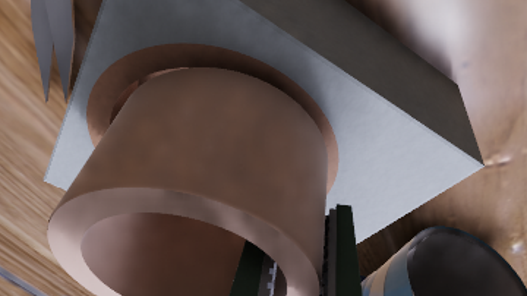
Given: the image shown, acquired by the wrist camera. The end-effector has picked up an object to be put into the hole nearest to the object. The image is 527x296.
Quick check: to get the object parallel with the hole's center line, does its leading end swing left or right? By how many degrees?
0 deg
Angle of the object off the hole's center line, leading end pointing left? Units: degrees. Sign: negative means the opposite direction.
0
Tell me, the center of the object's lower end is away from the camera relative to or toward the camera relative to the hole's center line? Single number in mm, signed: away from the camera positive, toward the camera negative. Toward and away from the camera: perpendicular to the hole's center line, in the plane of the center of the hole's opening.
-6
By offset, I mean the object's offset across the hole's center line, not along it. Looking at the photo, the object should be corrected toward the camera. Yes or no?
No
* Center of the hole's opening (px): [212, 156]
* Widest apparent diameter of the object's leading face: 214 px
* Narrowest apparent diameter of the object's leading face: 146 px
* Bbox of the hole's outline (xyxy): [109, 68, 315, 218]
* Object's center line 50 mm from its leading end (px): [184, 276]
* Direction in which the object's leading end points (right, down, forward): [0.13, -0.69, 0.71]
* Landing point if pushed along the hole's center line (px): [225, 149]
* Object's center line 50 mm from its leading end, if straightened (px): [184, 277]
